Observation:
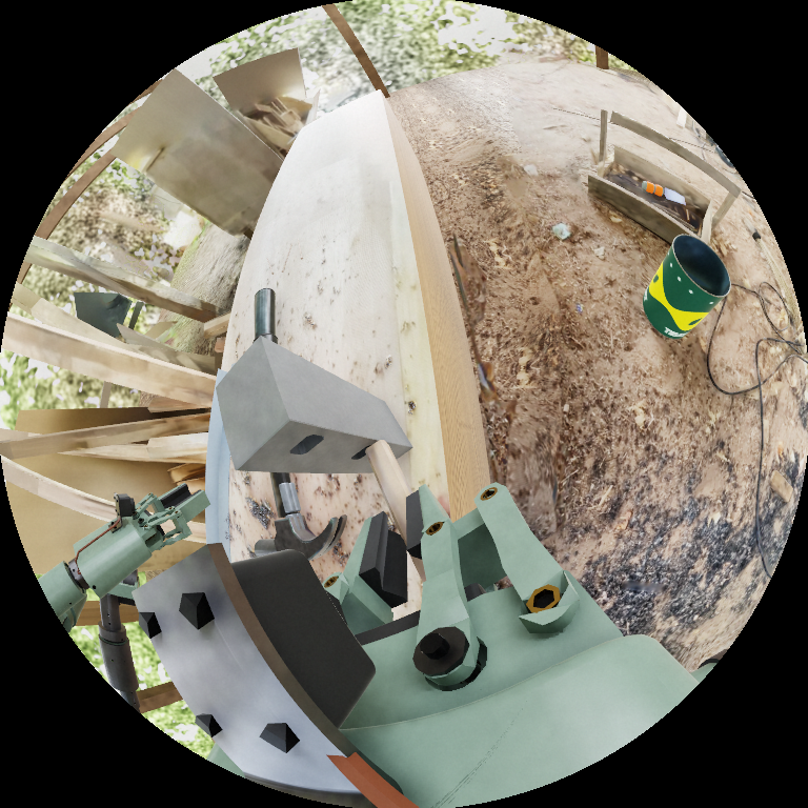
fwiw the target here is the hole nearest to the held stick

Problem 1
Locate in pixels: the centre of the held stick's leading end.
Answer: [377, 448]
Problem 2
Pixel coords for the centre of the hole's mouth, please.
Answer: [363, 452]
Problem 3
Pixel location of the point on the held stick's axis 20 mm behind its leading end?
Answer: [387, 470]
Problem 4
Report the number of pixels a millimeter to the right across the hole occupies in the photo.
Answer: 1.5
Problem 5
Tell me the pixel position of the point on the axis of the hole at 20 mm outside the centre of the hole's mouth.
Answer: [377, 477]
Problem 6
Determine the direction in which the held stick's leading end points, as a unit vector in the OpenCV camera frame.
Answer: [-0.37, -0.59, 0.72]
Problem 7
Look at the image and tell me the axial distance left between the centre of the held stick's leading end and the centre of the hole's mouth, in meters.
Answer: 0.003
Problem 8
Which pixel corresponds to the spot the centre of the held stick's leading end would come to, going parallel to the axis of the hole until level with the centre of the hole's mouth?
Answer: [374, 444]
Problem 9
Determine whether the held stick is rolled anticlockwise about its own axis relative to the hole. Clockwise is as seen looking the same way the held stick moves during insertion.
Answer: no
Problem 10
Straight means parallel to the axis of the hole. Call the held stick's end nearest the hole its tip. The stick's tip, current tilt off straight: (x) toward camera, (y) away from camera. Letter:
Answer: y
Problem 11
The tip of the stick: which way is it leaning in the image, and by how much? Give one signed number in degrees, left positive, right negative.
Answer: -5°
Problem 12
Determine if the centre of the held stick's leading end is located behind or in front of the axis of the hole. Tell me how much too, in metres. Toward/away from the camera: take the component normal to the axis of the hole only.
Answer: Can't tell exactly from this view: probably between 0.006 m in front and 0.004 m behind. A closer look or another angle would help.
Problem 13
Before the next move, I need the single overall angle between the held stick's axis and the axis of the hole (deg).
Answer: 24
